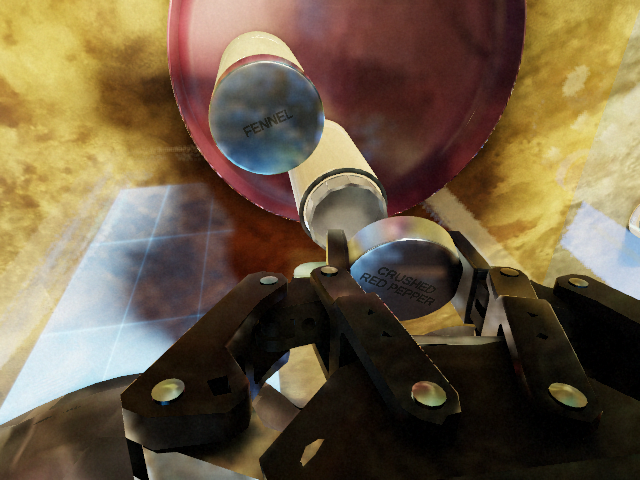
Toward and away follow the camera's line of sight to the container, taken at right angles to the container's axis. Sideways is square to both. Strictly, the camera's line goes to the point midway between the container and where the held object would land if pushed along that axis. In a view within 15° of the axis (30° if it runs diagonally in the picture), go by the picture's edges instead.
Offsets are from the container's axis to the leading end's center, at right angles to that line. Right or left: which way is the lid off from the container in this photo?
It's off to the right.

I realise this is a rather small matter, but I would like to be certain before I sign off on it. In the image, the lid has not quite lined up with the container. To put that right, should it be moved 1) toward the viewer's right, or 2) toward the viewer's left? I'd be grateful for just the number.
2

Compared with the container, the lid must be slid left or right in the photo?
Left

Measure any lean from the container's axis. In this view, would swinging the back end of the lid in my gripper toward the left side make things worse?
Yes

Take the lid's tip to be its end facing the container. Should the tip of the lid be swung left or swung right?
It should be swung left.

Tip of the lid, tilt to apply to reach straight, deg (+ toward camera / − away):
-3°

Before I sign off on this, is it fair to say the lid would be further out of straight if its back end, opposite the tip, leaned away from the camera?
Yes
